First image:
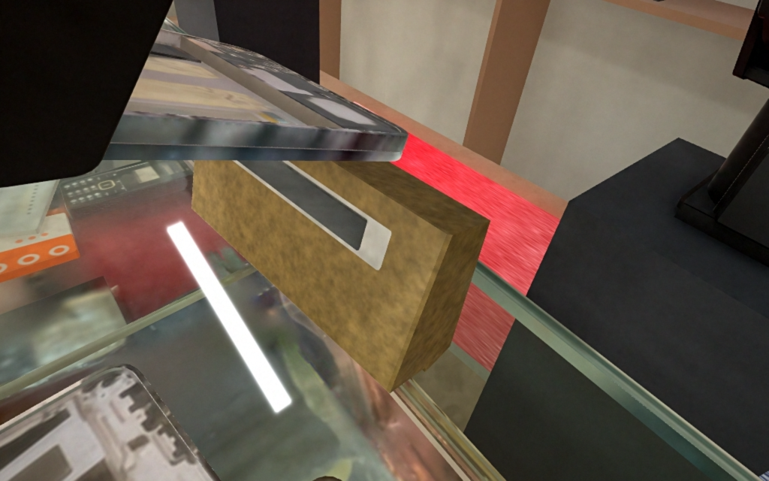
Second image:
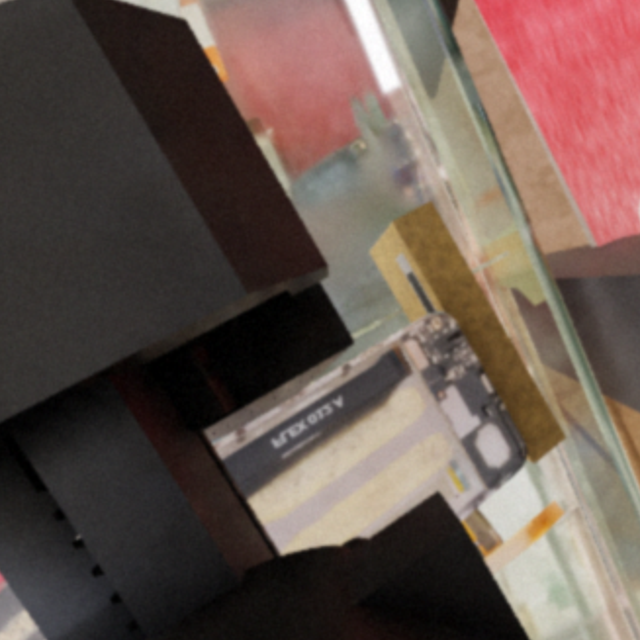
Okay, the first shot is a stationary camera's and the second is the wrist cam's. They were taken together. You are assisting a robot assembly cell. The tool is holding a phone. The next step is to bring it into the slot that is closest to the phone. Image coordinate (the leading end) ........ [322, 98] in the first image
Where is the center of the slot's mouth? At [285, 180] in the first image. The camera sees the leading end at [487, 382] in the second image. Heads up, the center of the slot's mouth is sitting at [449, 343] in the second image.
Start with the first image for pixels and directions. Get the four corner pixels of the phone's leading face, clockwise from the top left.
[259, 53], [411, 132], [402, 156], [255, 73]
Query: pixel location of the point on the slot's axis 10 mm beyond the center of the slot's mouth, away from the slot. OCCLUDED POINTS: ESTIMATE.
[258, 184]
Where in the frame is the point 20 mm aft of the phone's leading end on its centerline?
[257, 89]
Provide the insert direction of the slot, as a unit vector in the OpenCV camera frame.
[0.65, -0.22, 0.73]
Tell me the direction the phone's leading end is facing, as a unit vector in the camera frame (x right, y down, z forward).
[0.63, -0.14, 0.76]
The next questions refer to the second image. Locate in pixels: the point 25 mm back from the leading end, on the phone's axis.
[436, 420]
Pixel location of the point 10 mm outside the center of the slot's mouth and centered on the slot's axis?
[432, 354]
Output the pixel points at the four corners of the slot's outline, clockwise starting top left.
[405, 275], [412, 270], [494, 412], [484, 409]
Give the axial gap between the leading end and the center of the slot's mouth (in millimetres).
5.1
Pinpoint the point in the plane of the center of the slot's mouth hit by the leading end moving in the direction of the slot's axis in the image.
[498, 375]
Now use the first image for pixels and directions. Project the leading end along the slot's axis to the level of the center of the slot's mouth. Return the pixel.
[336, 99]
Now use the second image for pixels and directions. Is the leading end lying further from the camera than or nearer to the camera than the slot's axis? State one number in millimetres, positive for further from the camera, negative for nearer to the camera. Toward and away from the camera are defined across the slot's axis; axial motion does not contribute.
-27.2
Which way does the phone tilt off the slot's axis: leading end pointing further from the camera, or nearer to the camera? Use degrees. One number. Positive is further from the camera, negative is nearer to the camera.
5
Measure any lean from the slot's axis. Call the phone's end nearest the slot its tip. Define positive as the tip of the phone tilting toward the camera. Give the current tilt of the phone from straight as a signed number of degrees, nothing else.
-5
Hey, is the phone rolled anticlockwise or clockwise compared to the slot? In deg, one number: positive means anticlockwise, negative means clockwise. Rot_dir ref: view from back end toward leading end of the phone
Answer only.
0
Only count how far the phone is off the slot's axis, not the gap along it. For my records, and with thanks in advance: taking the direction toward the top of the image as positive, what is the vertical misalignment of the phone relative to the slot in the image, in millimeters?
-22.0 mm
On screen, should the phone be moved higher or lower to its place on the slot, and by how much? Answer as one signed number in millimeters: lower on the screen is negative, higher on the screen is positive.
+22.0 mm
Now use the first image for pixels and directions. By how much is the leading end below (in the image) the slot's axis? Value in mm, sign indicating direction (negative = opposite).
-22.1
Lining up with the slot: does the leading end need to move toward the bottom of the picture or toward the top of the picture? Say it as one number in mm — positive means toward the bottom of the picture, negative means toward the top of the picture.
22.1
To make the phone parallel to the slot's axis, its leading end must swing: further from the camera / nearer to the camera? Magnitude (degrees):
2° nearer
